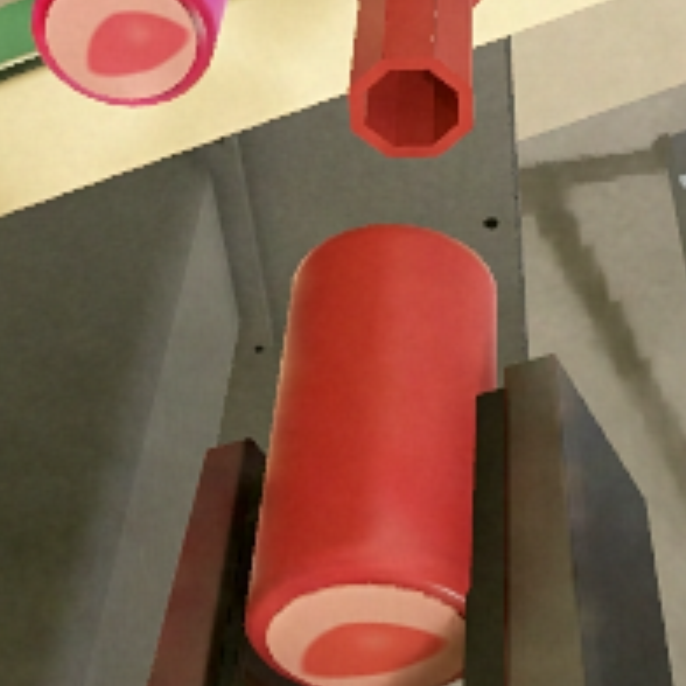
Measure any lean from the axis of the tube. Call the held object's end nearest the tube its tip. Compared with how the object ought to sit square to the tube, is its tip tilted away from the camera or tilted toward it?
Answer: Toward it
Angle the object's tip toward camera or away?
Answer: away
